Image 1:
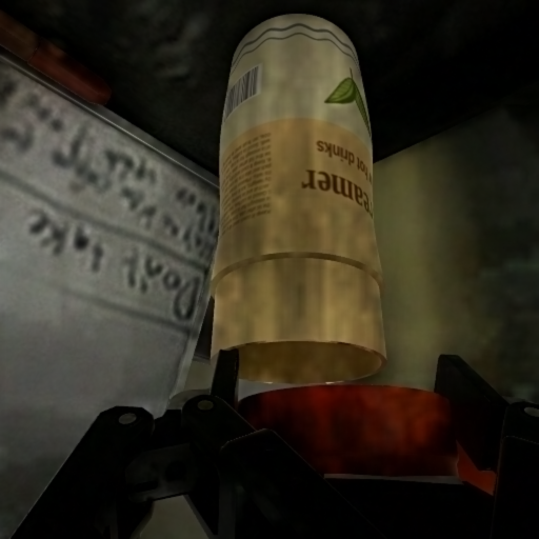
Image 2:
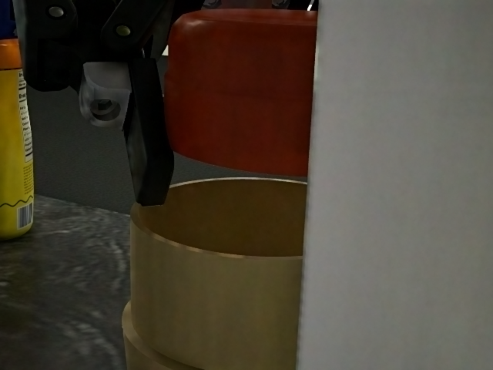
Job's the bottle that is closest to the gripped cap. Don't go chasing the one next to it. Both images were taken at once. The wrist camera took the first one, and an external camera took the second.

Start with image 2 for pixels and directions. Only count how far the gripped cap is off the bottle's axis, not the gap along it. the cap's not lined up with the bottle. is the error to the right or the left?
to the right

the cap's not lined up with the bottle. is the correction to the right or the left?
to the left

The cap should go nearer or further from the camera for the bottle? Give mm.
Nearer, 13.3 mm.
